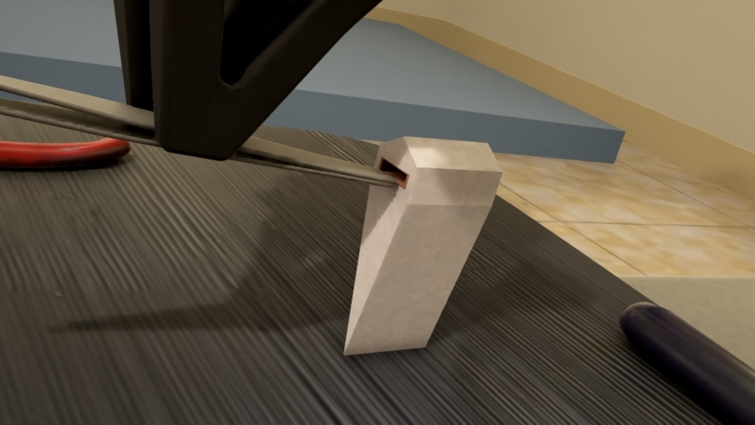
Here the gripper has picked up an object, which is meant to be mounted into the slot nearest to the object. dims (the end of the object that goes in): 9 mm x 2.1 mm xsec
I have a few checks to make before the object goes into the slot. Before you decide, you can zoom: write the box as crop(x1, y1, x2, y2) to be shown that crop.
crop(270, 80, 460, 270)
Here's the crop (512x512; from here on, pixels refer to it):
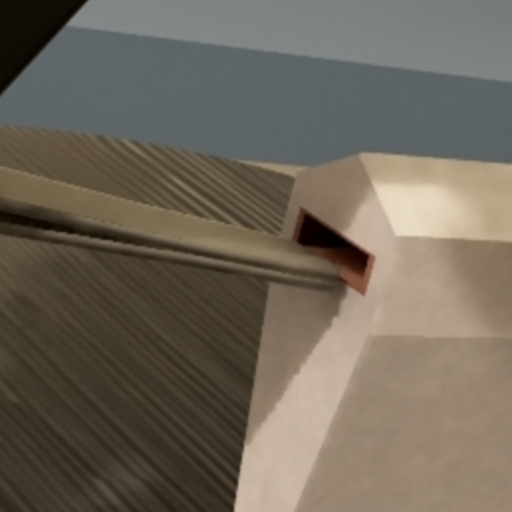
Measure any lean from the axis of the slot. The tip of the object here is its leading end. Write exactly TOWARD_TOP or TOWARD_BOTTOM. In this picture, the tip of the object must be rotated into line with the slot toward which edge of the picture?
TOWARD_TOP
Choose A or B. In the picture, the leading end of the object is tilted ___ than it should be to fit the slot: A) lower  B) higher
A
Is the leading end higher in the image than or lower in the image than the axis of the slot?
Lower
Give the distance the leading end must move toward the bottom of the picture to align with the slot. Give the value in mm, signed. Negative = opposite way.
-2
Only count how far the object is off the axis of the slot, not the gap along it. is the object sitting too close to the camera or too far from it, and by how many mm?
too far from the camera, 1 mm
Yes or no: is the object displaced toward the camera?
No
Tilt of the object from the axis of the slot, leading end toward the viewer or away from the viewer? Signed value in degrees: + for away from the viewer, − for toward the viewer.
8
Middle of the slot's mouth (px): (332, 250)
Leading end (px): (320, 268)
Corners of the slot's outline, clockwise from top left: (305, 212), (369, 255), (359, 290), (296, 246)
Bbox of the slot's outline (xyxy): [296, 212, 369, 290]
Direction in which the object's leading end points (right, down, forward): [0.71, 0.12, 0.69]
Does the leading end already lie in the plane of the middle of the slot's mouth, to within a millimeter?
Yes
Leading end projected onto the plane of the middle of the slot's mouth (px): (326, 268)
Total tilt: 11 degrees
